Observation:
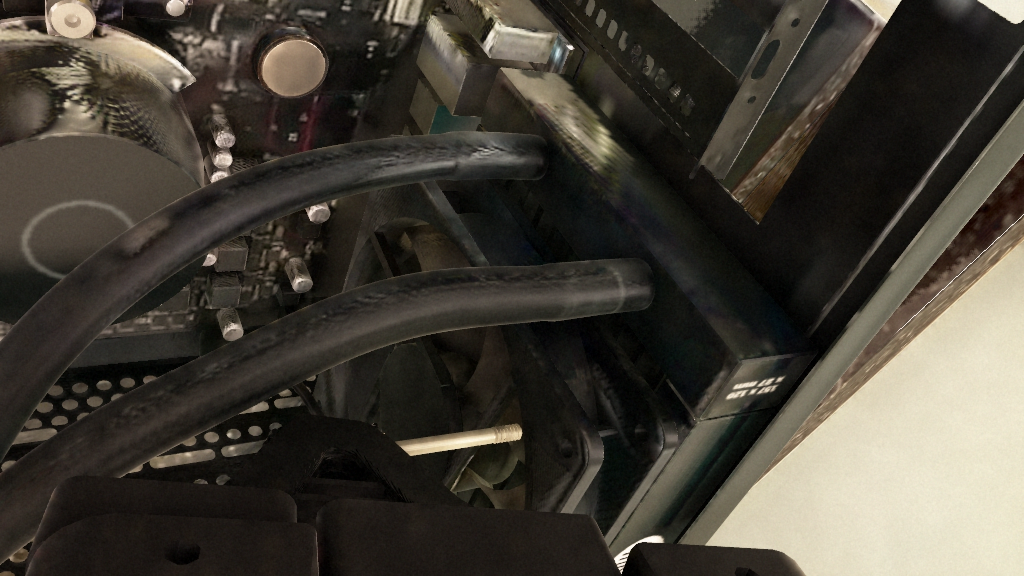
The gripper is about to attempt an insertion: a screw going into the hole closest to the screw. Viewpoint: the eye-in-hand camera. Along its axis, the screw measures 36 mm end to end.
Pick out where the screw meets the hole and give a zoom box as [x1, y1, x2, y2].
[330, 306, 600, 576]
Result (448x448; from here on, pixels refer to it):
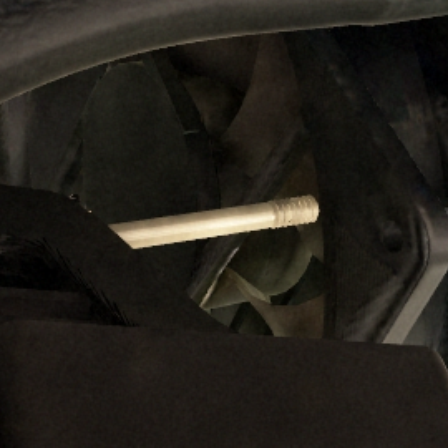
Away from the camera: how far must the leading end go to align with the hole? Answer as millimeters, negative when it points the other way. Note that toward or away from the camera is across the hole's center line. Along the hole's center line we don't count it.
-2.7
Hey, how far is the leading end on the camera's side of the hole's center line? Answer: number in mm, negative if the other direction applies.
-2.7
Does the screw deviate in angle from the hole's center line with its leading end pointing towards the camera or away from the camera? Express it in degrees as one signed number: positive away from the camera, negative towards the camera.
-1
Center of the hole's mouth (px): (392, 236)
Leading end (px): (314, 208)
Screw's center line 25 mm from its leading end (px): (132, 235)
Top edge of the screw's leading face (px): (311, 194)
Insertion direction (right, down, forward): [0.85, -0.06, 0.53]
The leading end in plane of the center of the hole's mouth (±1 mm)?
No
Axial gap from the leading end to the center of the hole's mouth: 9.2 mm
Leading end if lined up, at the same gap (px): (332, 248)
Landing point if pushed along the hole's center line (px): (373, 198)
